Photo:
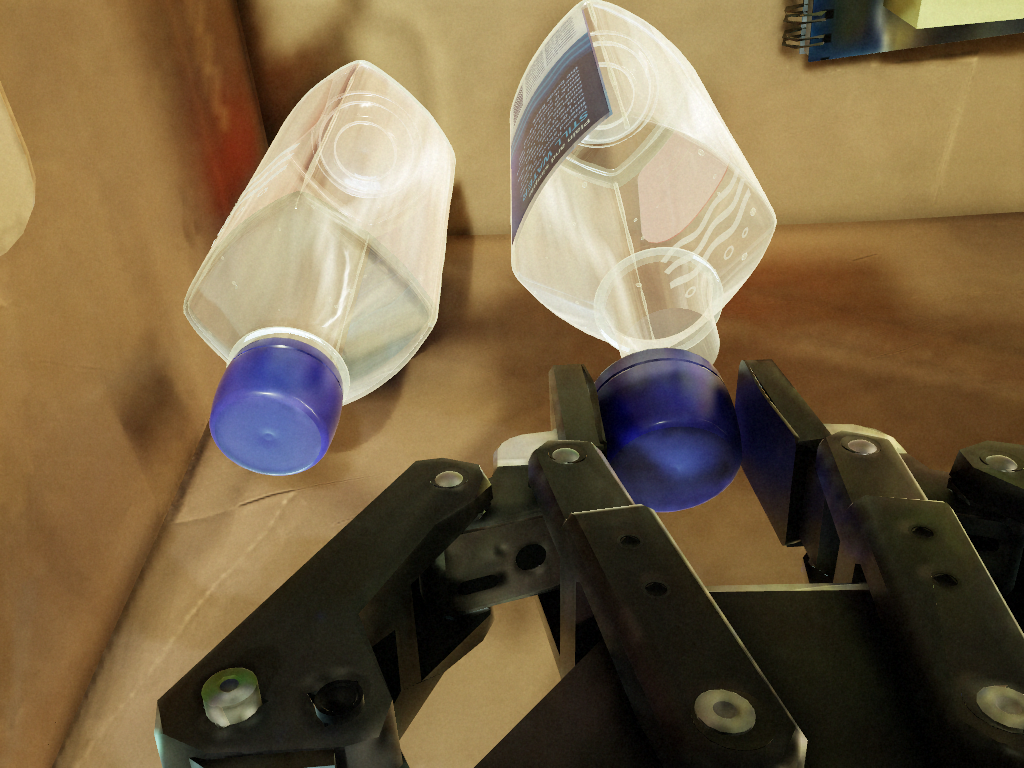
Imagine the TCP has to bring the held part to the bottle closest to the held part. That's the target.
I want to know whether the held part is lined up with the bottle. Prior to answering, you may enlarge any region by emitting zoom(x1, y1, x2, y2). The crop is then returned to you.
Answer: zoom(530, 260, 780, 510)
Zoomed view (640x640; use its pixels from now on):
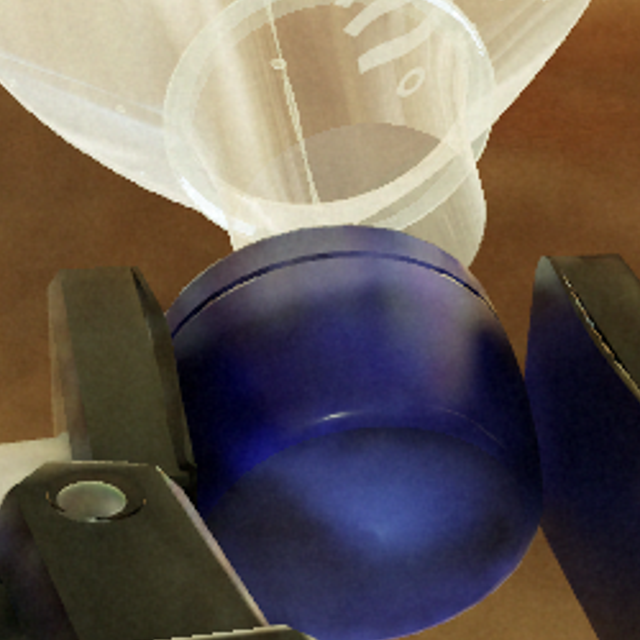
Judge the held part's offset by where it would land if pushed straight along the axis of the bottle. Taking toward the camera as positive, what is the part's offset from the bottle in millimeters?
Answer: -1.8 mm
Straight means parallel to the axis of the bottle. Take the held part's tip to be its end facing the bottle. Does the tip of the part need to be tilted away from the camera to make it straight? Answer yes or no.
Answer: yes
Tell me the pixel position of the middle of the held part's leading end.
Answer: (319, 351)
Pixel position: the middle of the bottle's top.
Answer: (359, 229)
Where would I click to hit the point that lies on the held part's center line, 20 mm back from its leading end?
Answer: (358, 524)
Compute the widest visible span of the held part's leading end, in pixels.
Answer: 351 px
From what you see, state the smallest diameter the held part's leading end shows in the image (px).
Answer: 247 px
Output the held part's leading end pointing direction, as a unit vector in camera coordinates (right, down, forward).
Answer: [-0.02, -0.67, 0.74]
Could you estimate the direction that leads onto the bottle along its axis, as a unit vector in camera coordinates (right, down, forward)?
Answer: [-0.01, -0.62, 0.78]
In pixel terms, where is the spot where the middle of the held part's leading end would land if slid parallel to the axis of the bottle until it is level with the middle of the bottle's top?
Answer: (298, 259)
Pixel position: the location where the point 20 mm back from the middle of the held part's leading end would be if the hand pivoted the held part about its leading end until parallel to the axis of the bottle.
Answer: (356, 513)
